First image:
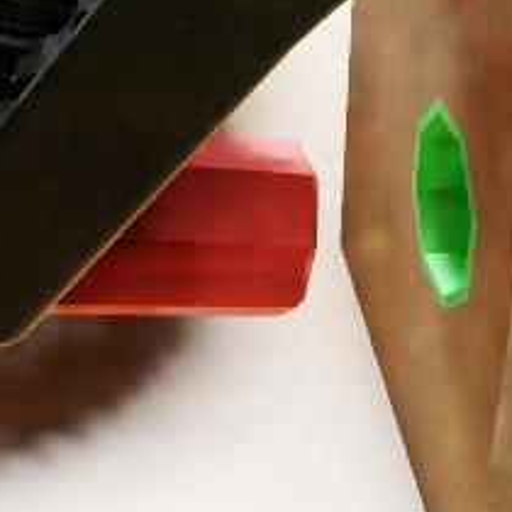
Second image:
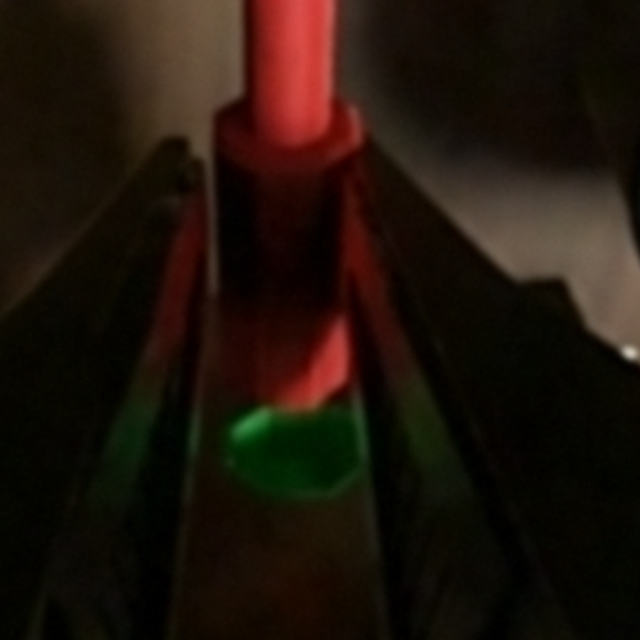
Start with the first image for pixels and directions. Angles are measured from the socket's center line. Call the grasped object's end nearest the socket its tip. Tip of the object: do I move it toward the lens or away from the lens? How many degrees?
Toward the lens, 6°
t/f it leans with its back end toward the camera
true
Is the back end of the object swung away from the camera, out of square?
No
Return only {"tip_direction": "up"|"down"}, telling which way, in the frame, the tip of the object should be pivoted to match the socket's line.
{"tip_direction": "up"}
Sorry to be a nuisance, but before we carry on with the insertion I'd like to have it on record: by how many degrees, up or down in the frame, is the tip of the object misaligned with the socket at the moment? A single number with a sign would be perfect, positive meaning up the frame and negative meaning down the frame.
-8°
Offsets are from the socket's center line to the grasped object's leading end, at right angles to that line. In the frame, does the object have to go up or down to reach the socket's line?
It has to go up in the frame.
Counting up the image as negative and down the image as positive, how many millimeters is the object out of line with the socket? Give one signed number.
+1.1 mm
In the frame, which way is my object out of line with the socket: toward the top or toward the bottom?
bottom
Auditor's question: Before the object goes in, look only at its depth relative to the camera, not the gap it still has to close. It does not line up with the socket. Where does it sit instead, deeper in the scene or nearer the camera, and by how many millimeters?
Nearer the camera, 1.8 mm
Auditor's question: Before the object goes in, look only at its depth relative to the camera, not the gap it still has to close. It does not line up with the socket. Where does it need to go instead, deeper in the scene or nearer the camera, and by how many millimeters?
Deeper in the scene, 1.8 mm
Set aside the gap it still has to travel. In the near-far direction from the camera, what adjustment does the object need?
Move it farther from the camera.
